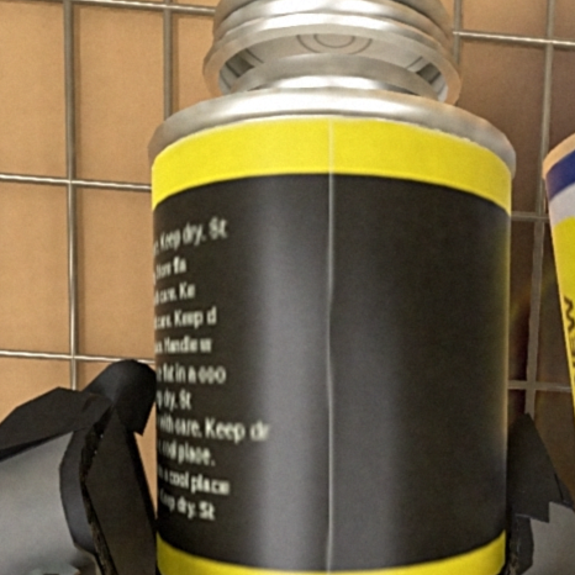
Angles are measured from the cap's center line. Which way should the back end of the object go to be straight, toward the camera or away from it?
Away from the camera, by 1.7°.
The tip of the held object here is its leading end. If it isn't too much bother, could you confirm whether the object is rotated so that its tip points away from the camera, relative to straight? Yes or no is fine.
Yes
